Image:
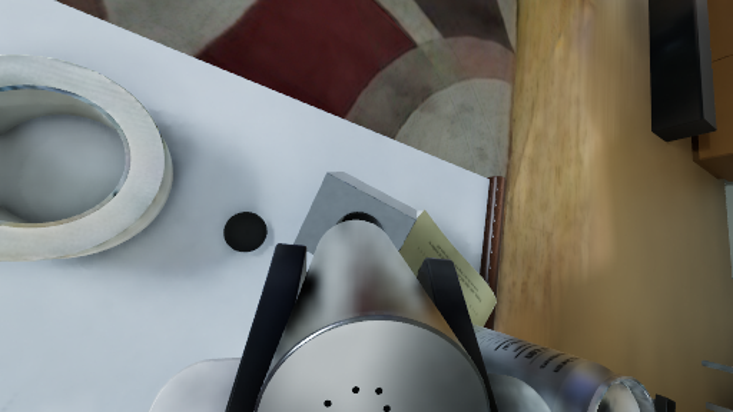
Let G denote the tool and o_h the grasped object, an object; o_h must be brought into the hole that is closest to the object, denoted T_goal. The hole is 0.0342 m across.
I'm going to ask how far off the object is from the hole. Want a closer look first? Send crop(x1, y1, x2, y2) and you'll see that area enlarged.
crop(120, 22, 510, 412)
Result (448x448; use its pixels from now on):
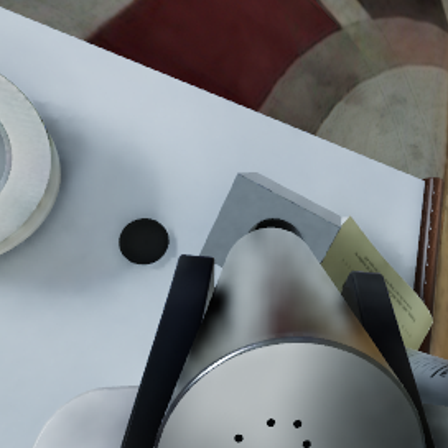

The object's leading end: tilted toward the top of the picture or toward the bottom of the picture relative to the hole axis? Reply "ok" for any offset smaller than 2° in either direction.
ok

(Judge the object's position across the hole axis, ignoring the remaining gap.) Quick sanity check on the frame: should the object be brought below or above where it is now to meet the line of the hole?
Below

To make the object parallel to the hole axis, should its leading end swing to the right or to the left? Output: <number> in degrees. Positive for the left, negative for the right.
-14
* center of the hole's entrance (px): (274, 249)
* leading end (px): (270, 273)
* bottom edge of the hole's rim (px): (274, 279)
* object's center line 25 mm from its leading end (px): (273, 300)
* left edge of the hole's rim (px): (243, 248)
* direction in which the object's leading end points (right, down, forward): [-0.07, -0.11, 0.99]
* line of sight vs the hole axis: 18°
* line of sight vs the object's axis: 17°
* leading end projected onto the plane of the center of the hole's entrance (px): (297, 235)
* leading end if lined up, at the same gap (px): (235, 294)
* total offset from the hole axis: 15.0 mm
